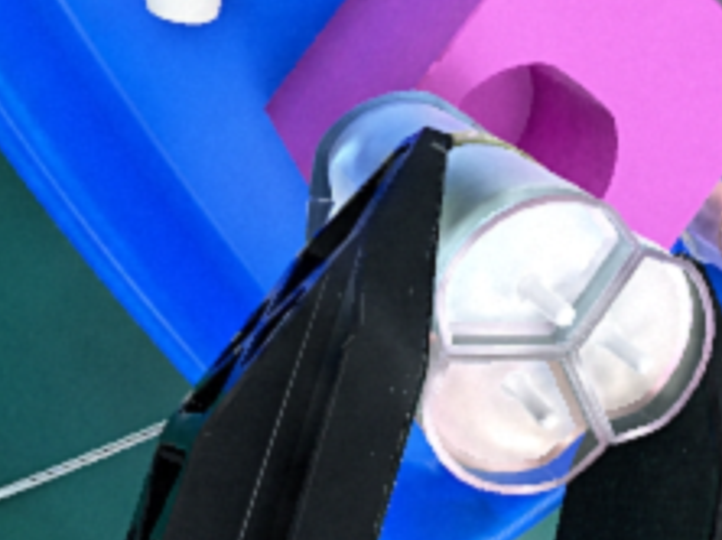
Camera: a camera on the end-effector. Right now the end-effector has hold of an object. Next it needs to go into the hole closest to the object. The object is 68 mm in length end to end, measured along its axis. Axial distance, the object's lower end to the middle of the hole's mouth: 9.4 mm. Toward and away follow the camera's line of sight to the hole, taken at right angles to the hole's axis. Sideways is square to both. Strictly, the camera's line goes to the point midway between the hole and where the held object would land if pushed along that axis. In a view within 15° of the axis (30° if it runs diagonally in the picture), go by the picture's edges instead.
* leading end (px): (411,204)
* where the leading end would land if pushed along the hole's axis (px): (394,183)
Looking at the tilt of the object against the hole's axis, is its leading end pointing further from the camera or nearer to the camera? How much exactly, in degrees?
10 deg further
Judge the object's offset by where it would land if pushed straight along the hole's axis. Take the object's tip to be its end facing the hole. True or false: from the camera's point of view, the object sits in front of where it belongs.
True
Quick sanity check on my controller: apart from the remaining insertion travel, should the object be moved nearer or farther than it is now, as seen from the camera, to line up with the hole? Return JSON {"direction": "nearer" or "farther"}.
{"direction": "farther"}
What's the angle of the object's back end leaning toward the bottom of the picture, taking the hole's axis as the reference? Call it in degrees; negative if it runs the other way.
-3
